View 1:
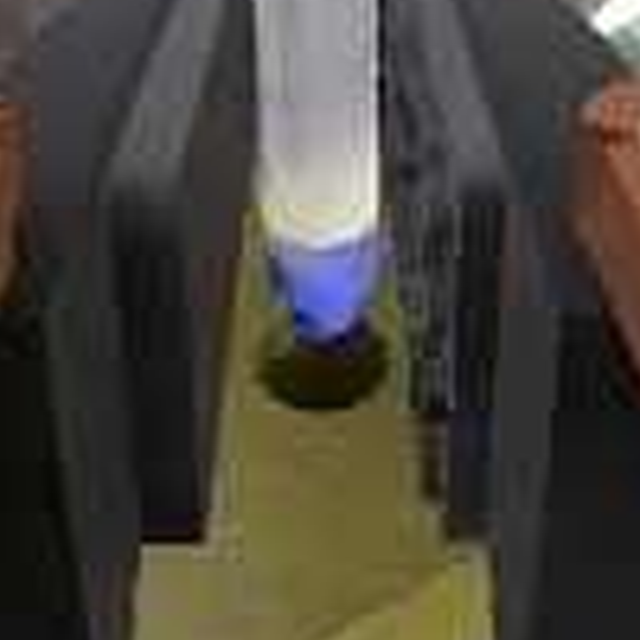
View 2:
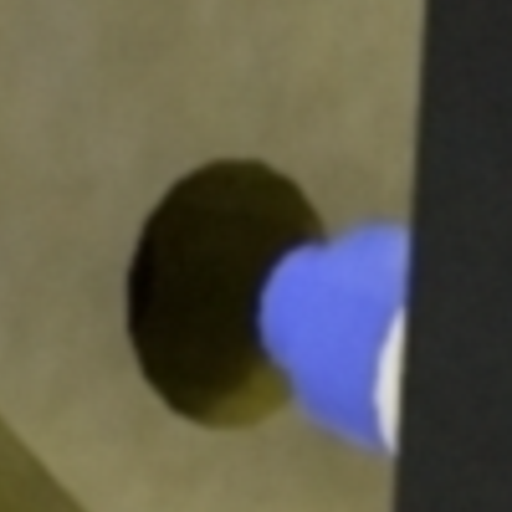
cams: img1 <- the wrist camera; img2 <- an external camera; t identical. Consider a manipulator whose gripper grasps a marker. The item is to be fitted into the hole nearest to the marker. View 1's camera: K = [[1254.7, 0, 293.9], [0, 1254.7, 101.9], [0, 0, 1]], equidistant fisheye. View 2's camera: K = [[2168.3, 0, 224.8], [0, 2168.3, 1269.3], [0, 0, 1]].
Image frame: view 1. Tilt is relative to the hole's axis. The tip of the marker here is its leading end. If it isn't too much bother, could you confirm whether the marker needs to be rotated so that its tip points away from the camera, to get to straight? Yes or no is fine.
Yes
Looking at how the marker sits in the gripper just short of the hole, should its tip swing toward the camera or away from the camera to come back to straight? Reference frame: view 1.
Its tip should swing 8° away from the camera.
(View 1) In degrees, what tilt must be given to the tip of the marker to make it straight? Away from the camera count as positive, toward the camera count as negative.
+8°
